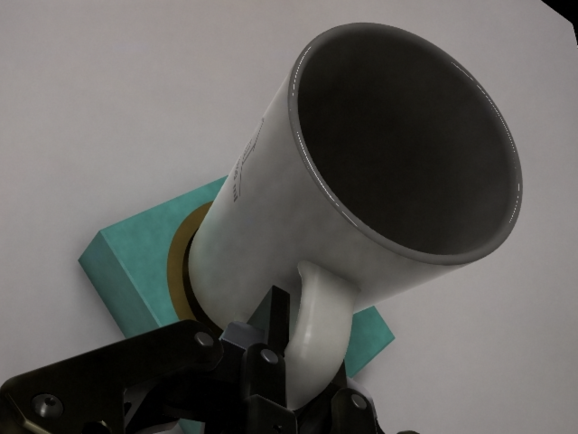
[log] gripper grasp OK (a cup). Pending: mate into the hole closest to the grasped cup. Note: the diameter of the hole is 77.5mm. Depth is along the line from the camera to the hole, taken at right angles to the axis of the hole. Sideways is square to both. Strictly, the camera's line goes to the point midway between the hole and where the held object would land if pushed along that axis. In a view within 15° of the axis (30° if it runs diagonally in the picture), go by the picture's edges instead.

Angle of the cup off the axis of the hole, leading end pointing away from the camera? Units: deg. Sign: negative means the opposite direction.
8
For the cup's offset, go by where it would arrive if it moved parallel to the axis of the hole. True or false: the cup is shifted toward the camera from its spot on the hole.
True
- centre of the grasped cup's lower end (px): (259, 271)
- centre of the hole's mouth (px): (256, 282)
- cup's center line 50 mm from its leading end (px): (305, 230)
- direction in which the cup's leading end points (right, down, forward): [-0.41, 0.40, 0.82]
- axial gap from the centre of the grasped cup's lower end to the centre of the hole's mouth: 8 mm
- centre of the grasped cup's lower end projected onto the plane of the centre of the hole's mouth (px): (251, 277)
